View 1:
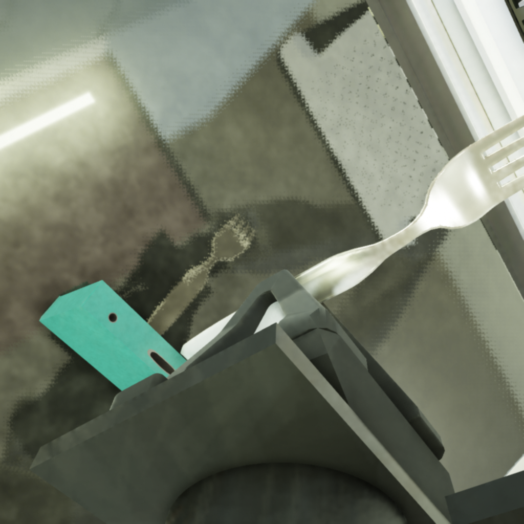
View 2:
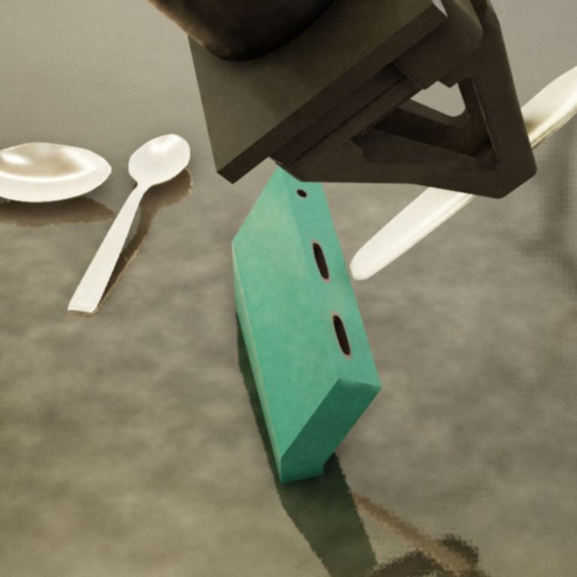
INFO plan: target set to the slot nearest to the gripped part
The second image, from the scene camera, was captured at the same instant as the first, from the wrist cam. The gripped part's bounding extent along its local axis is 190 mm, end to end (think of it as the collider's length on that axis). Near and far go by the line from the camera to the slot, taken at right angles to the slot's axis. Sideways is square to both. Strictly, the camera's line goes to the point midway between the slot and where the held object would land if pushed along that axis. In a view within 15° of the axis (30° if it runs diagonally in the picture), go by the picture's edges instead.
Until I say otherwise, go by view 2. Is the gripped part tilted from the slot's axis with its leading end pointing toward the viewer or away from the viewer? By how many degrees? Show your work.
If it were straight, the gripped part would be seen about 55° from end-on
It's seen about 70° from end-on
Its tail end leans 70 - 55 = 15° away from the viewer, so its leading end points toward the viewer
So: 15° toward
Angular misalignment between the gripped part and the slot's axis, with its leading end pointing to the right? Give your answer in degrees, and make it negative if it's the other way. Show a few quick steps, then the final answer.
Leading end at (351, 273)
50 mm back along its center line: (476, 173)
If it were straight, that would be at (432, 155)
The difference has a component of 47.2 px to the right
At about 3.44 px/mm, that's 47.2 / 3.44 = 13.7 mm
Its tail end leans asin(13.7 / 50) = 16° that way, so its leading end points to the left
So: -16
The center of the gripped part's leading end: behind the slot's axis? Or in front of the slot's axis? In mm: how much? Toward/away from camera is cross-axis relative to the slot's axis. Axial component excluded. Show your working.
View 2: leading end at (351, 273), slot at (320, 260)
View 1: leading end at (184, 357), slot at (163, 364)
Let g be the gap along the axis, d the offset away from view 2's camera, and s the offset to the right in view 2
s ≈ 10.1 mm
In view 2 it looks 2.1 mm out along the axis: 0.82 g + 0.57 d - 0.01 s = 2.1
In view 1 it looks -1.5 mm across the axis (down is positive): -0.98 d - 0.19 s = -1.5
Solving: g = 3.0 mm, d = -0.4 mm
So: 0.4 mm in front
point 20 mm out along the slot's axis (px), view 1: (192, 359)
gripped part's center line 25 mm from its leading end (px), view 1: (227, 333)
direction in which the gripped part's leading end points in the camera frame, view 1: [-0.79, 0.48, 0.38]
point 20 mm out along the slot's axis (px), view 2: (350, 215)
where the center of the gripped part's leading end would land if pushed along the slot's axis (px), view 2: (347, 279)
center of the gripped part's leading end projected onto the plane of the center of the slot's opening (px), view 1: (180, 357)
